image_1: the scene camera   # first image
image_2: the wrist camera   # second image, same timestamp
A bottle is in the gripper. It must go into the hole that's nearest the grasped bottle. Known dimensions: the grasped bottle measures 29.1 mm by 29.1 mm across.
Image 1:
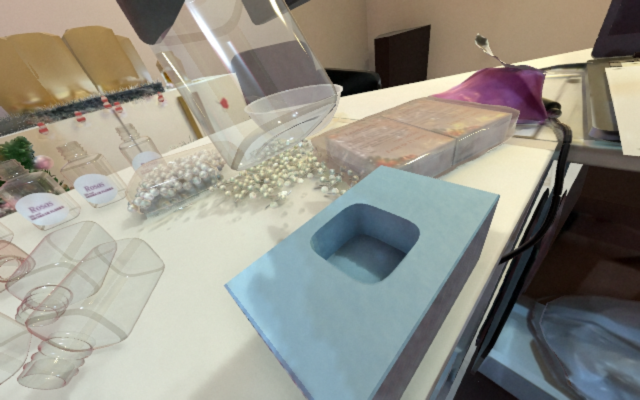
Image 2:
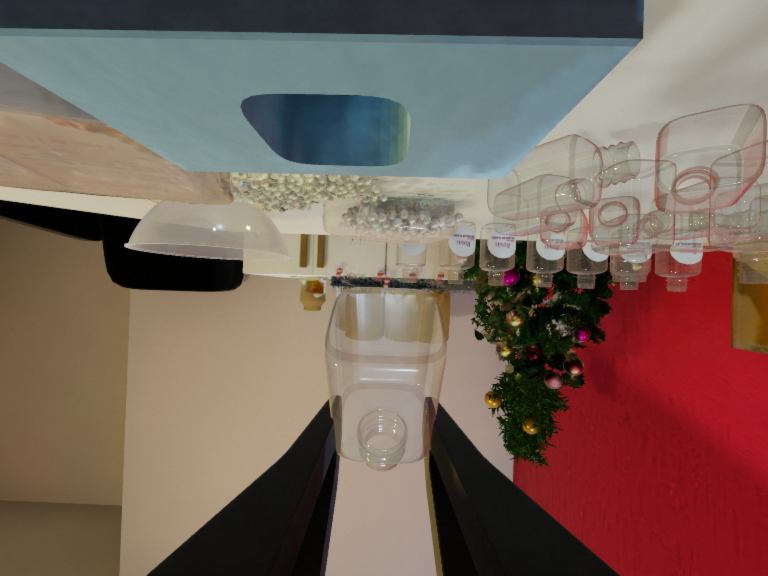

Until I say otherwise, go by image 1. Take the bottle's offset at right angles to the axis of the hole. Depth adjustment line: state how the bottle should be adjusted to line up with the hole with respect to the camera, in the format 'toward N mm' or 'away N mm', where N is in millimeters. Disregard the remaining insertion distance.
toward 2.0 mm
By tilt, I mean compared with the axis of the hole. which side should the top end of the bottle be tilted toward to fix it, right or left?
right
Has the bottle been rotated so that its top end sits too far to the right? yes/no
no
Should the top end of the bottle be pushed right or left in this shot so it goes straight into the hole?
Right.
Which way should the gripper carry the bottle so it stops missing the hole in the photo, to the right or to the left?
It should carry it to the right.
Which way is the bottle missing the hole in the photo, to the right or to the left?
It's missing it to the left.
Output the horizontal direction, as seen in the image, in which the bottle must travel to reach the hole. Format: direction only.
right
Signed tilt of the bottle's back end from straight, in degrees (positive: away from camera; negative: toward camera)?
+28°
